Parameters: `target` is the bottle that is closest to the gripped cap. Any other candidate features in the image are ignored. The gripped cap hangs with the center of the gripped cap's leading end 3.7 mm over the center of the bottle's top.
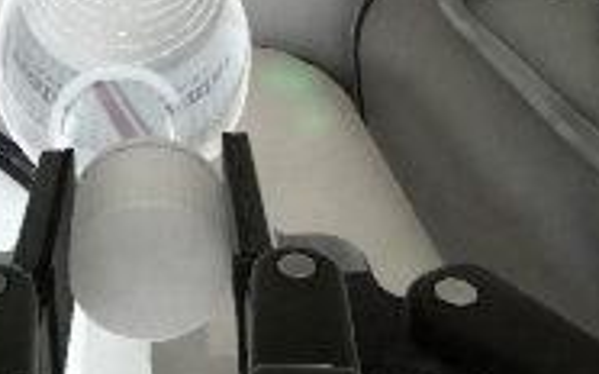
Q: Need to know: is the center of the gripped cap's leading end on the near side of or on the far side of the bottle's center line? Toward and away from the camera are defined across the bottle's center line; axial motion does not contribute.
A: Far side
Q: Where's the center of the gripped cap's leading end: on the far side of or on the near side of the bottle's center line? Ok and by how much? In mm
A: Far side, 2.4 mm
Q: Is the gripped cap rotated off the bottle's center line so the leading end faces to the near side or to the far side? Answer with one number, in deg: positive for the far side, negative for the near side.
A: 0
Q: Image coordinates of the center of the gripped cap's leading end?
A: (148, 203)
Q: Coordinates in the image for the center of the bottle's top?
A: (116, 179)
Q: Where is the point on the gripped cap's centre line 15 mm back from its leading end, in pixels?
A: (149, 262)
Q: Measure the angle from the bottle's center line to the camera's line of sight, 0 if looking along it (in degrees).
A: 35°
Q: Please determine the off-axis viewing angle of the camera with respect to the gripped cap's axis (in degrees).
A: 36°
